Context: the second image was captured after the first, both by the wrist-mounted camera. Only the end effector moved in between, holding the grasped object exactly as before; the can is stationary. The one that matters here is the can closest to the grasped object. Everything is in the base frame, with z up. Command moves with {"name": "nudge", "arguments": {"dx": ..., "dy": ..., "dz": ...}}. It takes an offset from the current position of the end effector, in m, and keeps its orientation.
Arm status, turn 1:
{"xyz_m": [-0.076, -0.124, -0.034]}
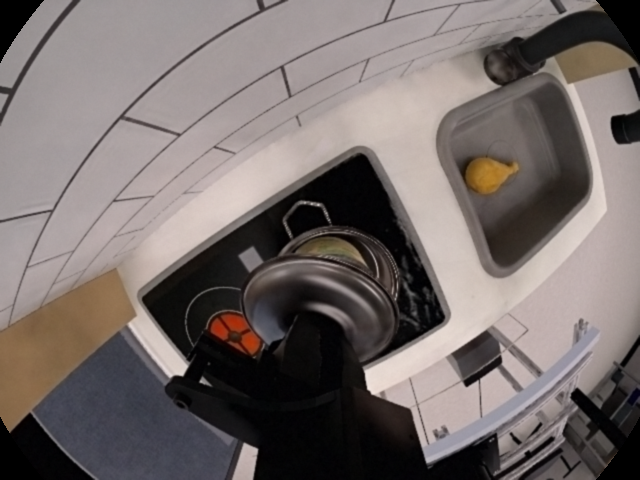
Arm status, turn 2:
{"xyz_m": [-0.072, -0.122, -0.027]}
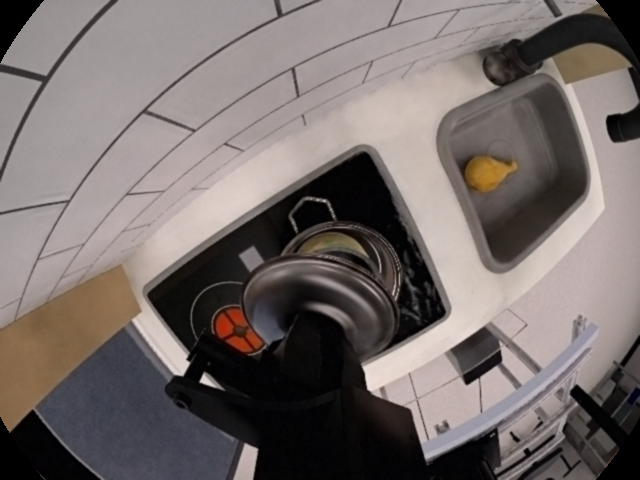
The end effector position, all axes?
[-0.072, -0.122, -0.027]
